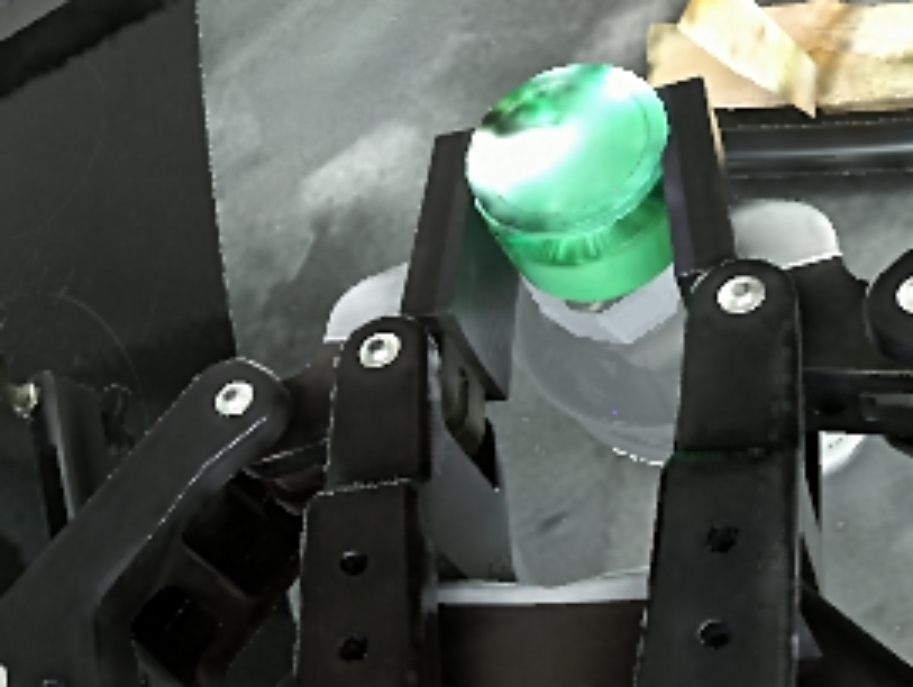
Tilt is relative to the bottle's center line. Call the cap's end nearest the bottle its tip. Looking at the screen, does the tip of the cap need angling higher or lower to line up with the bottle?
Higher
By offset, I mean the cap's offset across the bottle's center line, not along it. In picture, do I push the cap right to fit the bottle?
No
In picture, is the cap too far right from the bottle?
Yes
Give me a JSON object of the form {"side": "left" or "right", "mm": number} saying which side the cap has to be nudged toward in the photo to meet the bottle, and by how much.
{"side": "left", "mm": 4.4}
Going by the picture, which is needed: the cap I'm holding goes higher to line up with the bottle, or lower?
lower
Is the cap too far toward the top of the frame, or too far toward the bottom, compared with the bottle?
Too far toward the top
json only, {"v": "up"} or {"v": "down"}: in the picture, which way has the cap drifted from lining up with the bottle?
{"v": "up"}
